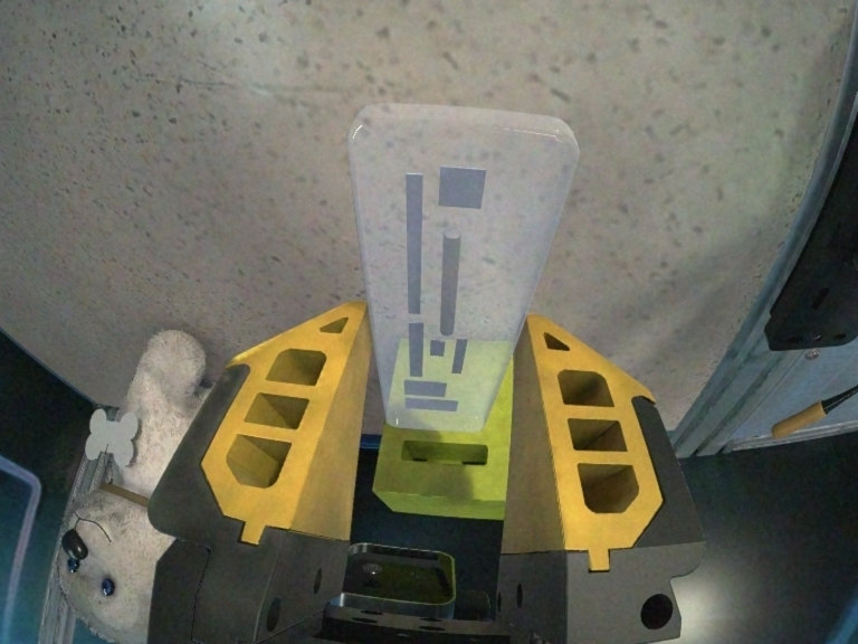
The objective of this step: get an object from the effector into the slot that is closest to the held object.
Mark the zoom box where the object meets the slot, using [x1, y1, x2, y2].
[200, 120, 670, 590]
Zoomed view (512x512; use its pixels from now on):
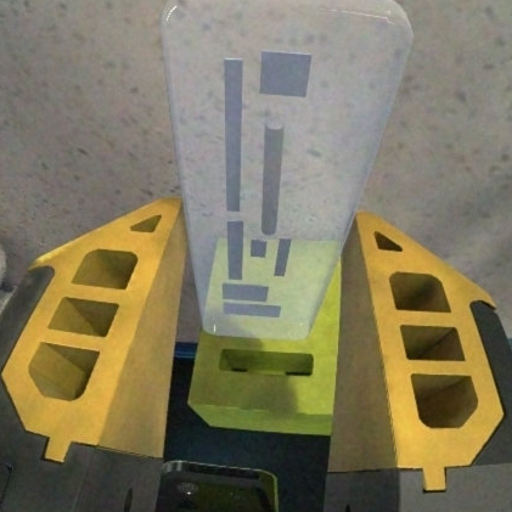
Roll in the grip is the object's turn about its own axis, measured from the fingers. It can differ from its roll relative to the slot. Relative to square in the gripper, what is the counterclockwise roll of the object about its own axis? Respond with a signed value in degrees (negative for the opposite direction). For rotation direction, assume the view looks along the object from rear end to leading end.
2
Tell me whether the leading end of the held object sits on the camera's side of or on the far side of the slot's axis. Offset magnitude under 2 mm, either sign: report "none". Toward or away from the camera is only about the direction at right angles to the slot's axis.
none
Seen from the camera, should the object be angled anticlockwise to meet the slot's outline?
No
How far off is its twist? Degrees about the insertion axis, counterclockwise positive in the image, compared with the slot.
+3
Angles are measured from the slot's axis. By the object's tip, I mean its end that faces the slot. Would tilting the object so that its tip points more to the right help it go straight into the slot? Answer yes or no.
yes
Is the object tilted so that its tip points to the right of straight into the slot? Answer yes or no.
no
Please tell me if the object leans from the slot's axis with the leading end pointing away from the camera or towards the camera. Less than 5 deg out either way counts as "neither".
neither
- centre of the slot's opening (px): x=265, y=362
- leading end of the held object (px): x=256, y=330
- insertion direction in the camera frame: [0.12, 0.59, 0.80]
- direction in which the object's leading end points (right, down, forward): [-0.02, 0.57, 0.82]
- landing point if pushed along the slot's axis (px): x=265, y=363
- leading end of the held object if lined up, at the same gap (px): x=256, y=329
